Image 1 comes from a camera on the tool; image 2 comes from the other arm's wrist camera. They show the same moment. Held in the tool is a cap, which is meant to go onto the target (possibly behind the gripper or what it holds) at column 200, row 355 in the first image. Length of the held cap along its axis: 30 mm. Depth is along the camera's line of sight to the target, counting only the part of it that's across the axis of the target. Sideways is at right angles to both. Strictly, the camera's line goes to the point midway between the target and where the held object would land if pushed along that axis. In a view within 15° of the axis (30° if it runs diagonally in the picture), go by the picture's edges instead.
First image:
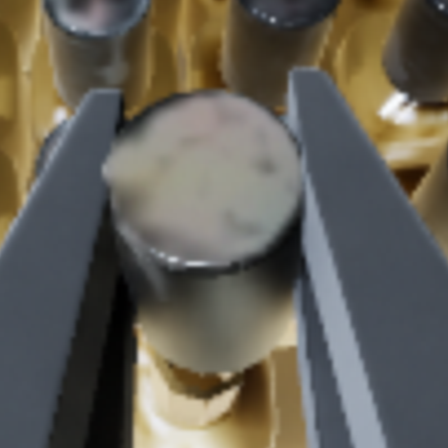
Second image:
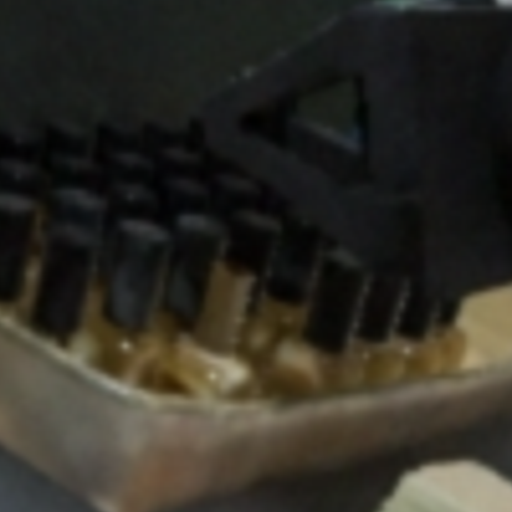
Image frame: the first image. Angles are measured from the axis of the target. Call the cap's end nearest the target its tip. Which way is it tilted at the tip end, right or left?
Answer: right

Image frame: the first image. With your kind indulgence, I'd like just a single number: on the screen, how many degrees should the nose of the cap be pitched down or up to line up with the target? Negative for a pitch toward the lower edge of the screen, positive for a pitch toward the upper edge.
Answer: +5°

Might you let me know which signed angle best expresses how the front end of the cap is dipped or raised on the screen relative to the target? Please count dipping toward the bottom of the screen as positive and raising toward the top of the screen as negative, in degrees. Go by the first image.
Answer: +5°
